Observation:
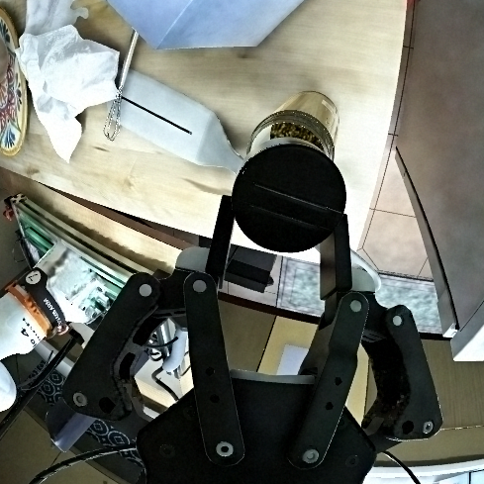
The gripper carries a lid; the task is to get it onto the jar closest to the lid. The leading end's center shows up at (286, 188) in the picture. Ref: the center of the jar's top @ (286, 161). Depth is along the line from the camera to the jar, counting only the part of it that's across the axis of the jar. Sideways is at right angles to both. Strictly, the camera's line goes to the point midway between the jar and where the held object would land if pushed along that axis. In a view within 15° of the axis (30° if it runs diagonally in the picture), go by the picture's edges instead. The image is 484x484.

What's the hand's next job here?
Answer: Tilt the lid's rear end 11° left and 16° farther from the camera, pivoting on its leading end. Shift the lid 6 mm left and 7 mm closer to the camera. Then slide it straight on.
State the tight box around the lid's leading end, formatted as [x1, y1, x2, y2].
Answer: [235, 137, 336, 234]
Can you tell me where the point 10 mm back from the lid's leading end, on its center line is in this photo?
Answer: (288, 195)
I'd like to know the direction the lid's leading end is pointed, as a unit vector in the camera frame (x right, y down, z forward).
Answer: [-0.01, -0.27, 0.96]
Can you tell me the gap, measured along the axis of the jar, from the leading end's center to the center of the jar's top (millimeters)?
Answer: 13
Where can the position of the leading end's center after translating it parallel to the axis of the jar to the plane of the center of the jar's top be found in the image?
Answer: (291, 177)
